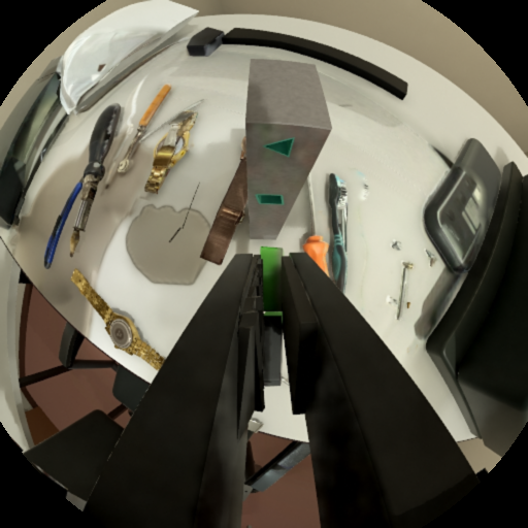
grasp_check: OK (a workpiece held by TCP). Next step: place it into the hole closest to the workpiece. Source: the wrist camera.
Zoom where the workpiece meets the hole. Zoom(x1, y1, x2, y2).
zoom(170, 140, 380, 350)
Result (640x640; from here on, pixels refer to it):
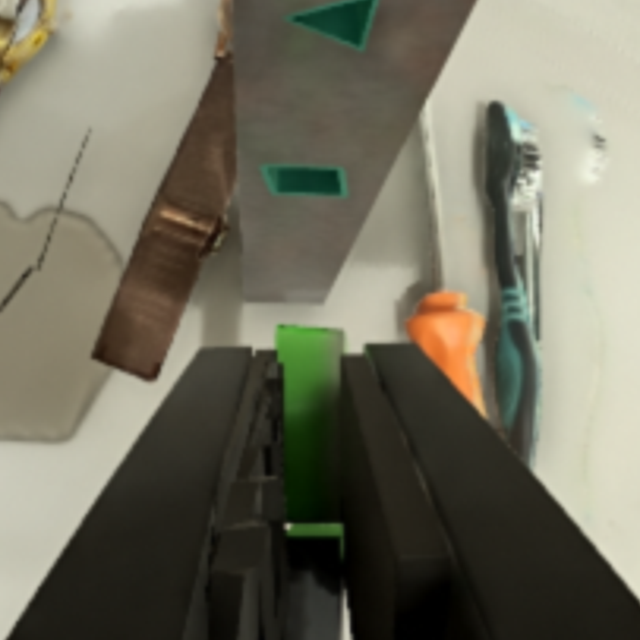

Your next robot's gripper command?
Swing the workpiece's back end 6.7 degrees away from the camera, pivoting on its leading end. Move the workpiece 1 mm left and 7 mm away from the camera. Then guide it straight in.

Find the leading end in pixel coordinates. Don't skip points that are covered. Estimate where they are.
(313, 329)

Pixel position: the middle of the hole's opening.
(306, 181)

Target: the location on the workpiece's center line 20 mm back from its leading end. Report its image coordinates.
(313, 481)

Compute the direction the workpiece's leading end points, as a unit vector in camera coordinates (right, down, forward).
[0.01, -0.98, 0.22]

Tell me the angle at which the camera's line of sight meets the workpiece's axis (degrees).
73.0

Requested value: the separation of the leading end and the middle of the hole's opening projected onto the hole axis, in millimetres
24

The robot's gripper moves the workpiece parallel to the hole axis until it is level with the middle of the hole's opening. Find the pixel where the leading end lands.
(312, 162)
